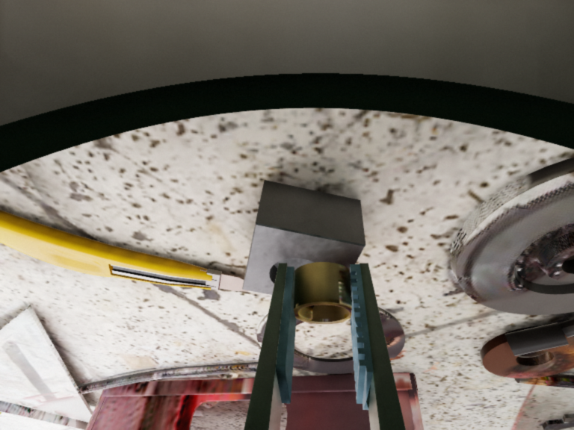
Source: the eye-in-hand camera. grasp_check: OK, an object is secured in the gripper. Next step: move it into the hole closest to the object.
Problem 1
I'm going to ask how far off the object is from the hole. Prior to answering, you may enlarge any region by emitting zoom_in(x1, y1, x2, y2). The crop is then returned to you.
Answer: zoom_in(250, 180, 450, 380)
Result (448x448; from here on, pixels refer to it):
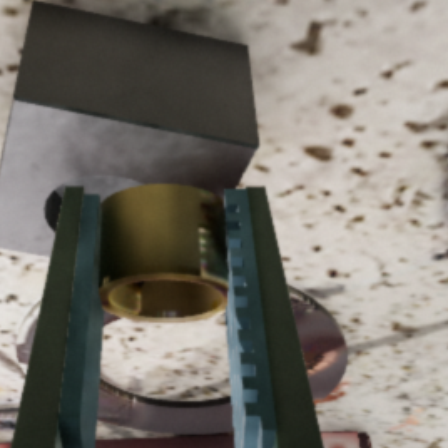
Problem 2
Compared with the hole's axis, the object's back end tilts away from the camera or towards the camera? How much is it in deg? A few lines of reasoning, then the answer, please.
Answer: If it were straight, the object would be seen about 52° from end-on
It's seen about 64° from end-on
Its back end leans 64 - 52 = 12° away from the camera, so its leading end points towards the camera
Final answer: 12 degrees away
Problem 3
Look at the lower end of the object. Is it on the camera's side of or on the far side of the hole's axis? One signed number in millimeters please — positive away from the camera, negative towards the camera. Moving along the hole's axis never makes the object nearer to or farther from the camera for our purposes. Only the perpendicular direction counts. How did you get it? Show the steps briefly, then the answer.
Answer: Leading end at [164, 214], hole at [107, 215]
Gap along the axis ≈ 9.4 mm
Pushed straight in, it lands at [164, 177]
Its miss has a component of 40.7 px towards the camera
Scale that way ≈ 3.01 px/mm
Offset = 40.7 / 3.01 = 13.5 mm
Final answer: -13.5
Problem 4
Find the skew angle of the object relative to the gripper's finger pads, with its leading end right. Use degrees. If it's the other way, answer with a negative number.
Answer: 0
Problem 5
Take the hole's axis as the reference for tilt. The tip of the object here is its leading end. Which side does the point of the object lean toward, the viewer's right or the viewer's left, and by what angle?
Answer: The viewer's left, 2°
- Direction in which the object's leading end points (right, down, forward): [0.05, -0.81, 0.58]
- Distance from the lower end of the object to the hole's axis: 17.8 mm
